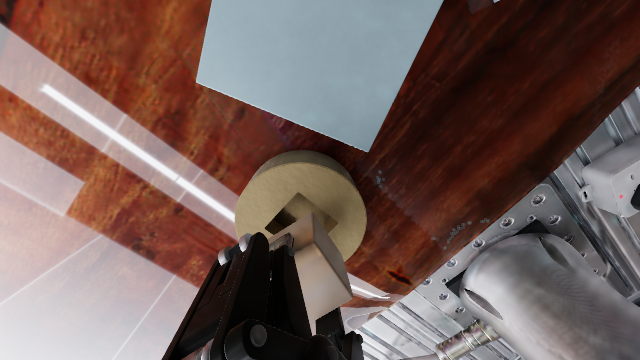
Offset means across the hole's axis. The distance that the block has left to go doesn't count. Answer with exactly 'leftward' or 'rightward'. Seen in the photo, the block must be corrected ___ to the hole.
leftward
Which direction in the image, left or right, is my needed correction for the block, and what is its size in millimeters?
Left, 3.2 mm
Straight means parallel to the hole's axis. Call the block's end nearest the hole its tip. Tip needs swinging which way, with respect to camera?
Toward the camera.
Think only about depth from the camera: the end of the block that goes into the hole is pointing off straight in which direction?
Away from the camera
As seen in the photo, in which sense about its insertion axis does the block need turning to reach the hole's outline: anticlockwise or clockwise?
anticlockwise
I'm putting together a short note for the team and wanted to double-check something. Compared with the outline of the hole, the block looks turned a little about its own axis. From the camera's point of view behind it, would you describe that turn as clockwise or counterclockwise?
Clockwise
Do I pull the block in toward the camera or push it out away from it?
Pull it in toward the camera, 8.8 mm.
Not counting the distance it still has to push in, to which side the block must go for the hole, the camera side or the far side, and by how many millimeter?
To the camera side, 8.8 mm.
